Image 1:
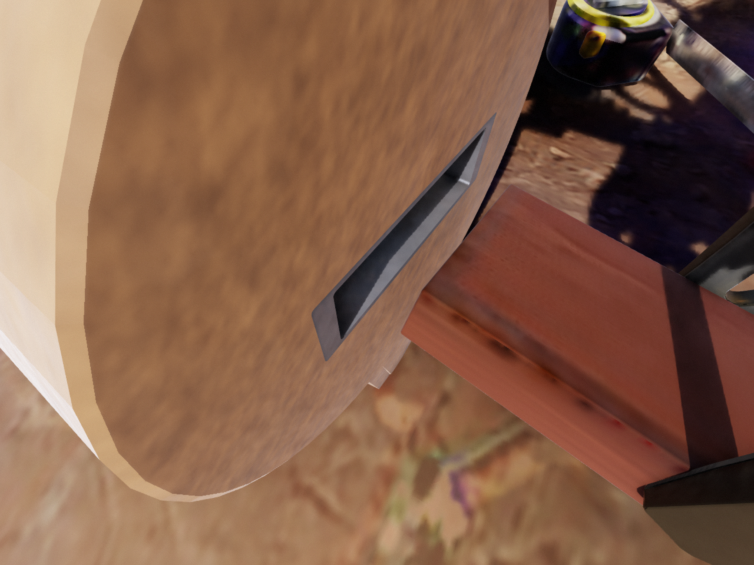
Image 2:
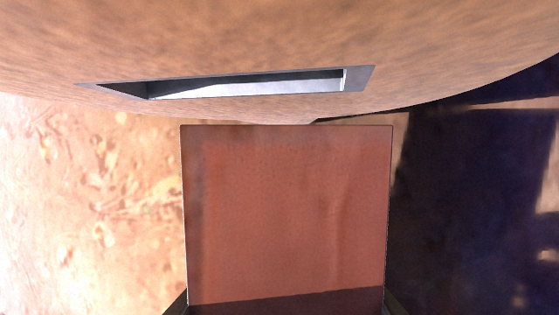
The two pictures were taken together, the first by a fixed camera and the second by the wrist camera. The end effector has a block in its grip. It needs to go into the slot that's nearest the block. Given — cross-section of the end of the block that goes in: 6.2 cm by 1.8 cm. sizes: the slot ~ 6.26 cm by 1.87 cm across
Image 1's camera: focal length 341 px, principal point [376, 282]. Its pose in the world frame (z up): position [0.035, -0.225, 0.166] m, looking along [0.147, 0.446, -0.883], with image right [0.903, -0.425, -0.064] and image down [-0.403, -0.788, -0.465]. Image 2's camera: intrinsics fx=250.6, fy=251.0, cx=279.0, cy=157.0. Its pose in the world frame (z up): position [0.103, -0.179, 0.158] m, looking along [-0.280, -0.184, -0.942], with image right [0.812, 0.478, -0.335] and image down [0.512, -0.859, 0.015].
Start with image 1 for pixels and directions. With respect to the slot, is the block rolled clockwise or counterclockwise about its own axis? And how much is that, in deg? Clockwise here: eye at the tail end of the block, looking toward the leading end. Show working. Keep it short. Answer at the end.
Across its leading end, its midline runs from [450, 268] to [475, 225]
Matched to the slot, that would run from [452, 265] to [472, 228]
So it's rolled about 12° clockwise
Answer: 12° clockwise
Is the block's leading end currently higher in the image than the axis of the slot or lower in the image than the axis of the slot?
lower
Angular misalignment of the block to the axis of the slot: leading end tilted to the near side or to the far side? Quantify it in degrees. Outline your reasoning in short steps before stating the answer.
If it were straight, the block would be seen about 81° from end-on
It's seen about 85° from end-on
Its tail end leans 85 - 81 = 4° to the far side, so its leading end points to the near side
Answer: 4° to the near side
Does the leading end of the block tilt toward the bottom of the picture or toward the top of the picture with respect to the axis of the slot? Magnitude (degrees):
5° up
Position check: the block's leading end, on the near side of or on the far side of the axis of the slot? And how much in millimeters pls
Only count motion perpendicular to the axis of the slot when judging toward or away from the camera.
21.6 mm to the far side
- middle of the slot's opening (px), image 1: [420, 224]
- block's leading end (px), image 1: [461, 248]
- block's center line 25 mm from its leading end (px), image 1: [540, 296]
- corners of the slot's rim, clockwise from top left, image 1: [486, 126], [469, 184], [341, 340], [332, 294]
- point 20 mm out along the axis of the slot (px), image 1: [498, 263]
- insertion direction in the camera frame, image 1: [-0.82, -0.48, 0.31]
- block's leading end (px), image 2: [285, 124]
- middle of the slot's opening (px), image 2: [223, 87]
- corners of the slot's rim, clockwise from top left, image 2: [93, 84], [347, 68], [343, 90], [146, 99]
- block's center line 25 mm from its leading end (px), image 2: [285, 200]
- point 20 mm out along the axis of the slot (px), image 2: [223, 162]
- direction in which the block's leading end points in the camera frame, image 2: [0.00, -0.99, -0.13]
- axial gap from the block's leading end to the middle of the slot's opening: 8.2 mm
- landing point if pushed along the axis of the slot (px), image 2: [285, 99]
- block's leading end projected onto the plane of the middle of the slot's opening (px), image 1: [437, 236]
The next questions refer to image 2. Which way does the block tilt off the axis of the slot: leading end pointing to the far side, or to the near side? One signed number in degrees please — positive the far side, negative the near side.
-6
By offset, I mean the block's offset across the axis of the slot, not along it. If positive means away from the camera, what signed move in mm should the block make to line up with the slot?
-11.9 mm
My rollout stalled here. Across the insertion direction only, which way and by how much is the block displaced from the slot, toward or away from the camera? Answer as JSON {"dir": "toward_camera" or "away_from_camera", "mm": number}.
{"dir": "away_from_camera", "mm": 11.9}
